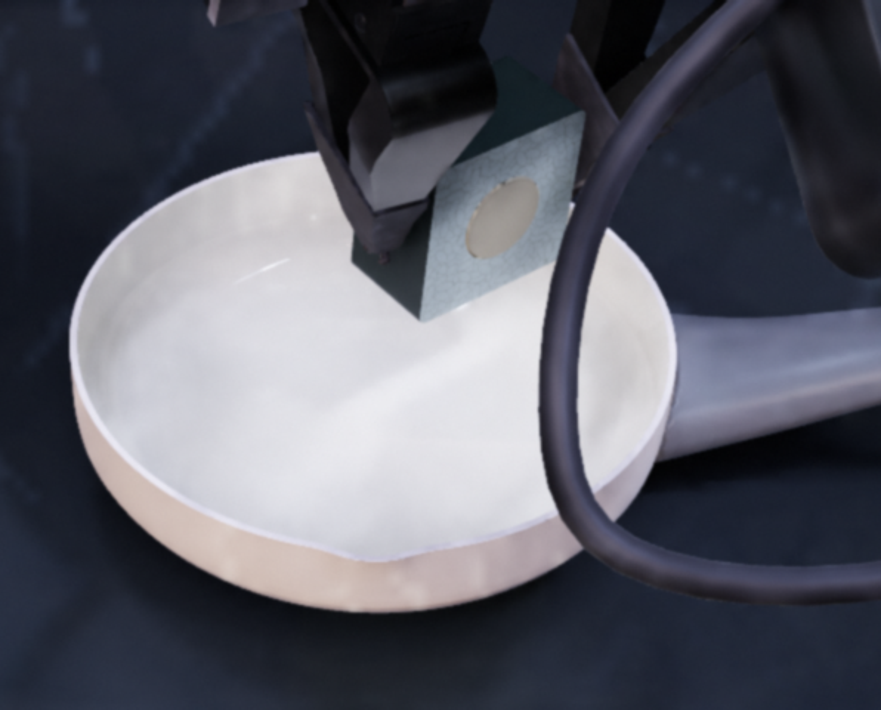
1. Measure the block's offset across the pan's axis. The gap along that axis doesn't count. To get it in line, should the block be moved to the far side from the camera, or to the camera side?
To the camera side, 18 mm.

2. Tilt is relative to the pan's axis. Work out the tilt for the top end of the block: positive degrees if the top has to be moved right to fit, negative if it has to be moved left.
-3°

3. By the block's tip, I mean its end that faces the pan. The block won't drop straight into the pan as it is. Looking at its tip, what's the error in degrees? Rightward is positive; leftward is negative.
-3°

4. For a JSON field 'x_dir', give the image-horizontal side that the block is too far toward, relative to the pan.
right

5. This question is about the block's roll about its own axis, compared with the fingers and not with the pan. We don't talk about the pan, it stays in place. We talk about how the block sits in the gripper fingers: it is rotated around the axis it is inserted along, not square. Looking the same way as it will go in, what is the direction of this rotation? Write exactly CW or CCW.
CCW

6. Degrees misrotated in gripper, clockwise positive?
-9°
